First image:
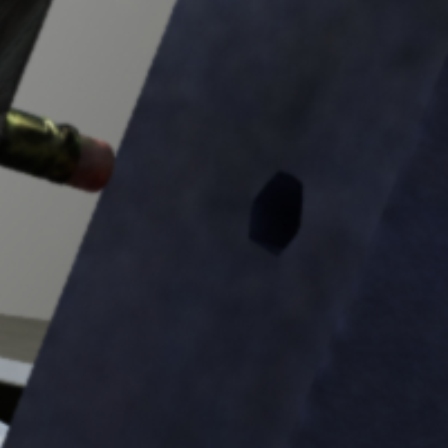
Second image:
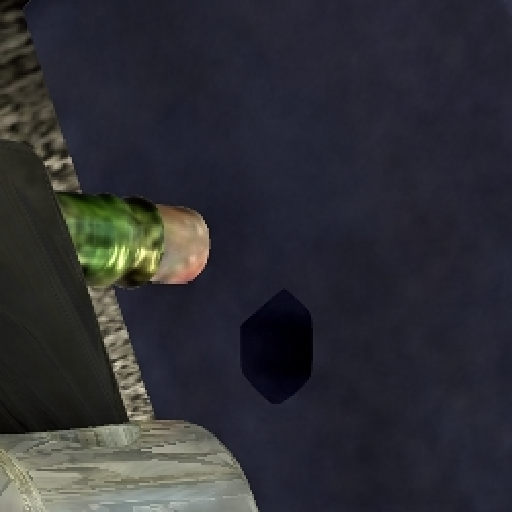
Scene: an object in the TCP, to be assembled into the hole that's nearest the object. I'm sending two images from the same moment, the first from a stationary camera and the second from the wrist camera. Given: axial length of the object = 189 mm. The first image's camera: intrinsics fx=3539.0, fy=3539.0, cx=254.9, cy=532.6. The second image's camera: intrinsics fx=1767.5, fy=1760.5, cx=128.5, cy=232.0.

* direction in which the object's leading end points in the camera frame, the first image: [0.79, 0.20, 0.58]
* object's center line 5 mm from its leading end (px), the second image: (140, 242)
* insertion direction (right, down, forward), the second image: [0.80, 0.06, 0.60]
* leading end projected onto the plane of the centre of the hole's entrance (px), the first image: (220, 205)
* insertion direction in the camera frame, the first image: [0.79, 0.19, 0.59]
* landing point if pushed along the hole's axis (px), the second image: (342, 256)
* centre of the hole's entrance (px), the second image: (275, 343)
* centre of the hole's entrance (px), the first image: (275, 216)
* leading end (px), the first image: (102, 169)
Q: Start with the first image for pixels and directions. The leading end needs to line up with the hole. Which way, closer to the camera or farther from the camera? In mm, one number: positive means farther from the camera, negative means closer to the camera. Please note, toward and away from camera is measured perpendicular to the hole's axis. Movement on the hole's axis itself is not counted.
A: -11
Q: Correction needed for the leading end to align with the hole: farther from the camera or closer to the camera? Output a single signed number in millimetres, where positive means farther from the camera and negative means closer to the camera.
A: -11
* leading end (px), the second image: (189, 245)
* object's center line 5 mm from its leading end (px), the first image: (66, 157)
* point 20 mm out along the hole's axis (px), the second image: (97, 338)
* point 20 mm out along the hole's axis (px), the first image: (135, 173)
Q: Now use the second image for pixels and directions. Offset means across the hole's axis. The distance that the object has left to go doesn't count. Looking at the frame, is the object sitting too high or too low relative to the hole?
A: Too high
